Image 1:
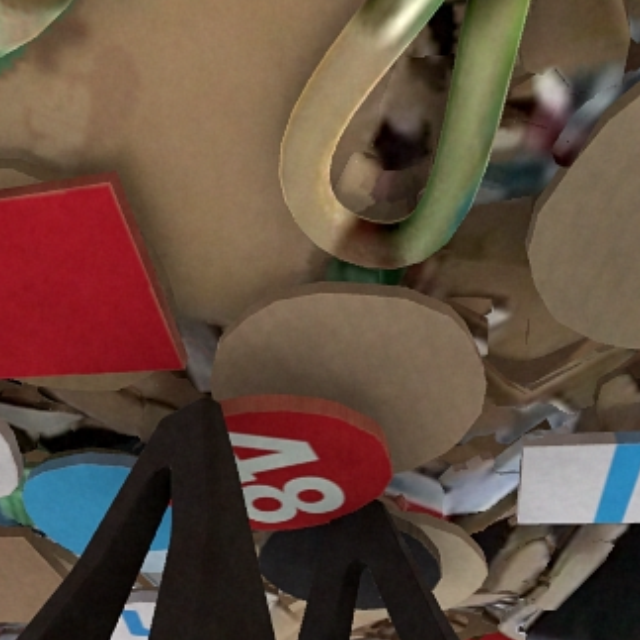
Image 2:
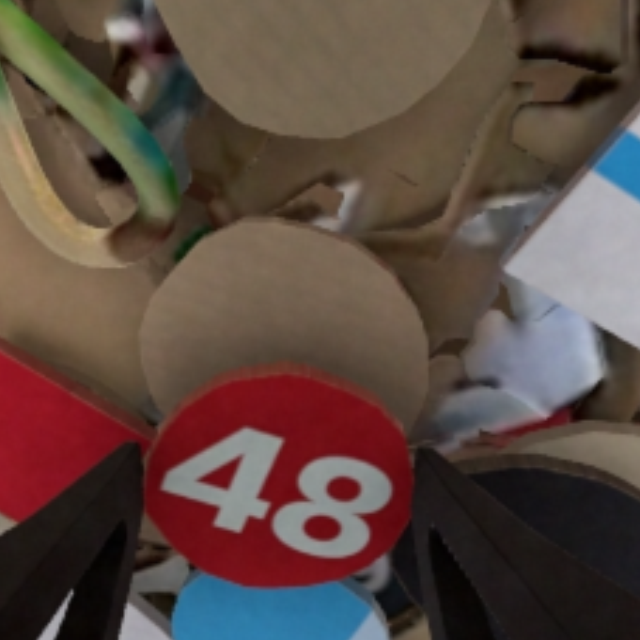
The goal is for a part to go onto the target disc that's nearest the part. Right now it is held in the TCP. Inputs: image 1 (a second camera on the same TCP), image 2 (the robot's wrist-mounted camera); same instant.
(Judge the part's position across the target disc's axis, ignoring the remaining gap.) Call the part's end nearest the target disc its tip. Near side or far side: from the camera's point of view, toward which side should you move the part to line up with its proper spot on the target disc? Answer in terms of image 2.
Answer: Near side
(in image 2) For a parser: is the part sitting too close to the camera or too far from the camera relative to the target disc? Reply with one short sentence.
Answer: It is too far from the camera.
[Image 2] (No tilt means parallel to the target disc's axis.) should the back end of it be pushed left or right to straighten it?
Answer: left
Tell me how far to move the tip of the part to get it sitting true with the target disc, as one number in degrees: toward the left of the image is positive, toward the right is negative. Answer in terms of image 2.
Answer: -9°
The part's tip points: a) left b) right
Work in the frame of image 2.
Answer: a
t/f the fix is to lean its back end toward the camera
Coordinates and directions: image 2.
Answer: false
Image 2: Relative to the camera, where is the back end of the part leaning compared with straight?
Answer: Toward the camera
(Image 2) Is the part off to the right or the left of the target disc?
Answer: It's off to the right.
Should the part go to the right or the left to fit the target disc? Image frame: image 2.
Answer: It should go to the left.
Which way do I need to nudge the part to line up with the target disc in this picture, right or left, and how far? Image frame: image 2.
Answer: Left, 4.8 mm
